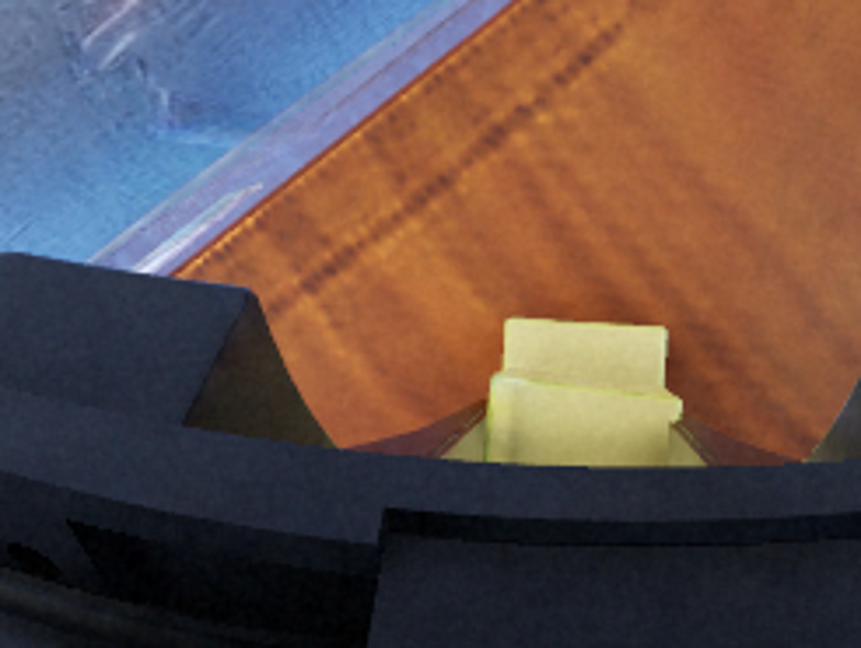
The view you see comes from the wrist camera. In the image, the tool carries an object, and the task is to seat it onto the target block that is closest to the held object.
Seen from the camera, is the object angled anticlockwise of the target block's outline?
No
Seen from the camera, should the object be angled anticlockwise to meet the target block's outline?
Yes
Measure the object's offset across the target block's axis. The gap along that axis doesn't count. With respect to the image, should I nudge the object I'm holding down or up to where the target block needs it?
up
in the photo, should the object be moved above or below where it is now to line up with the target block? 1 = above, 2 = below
1
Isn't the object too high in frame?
No
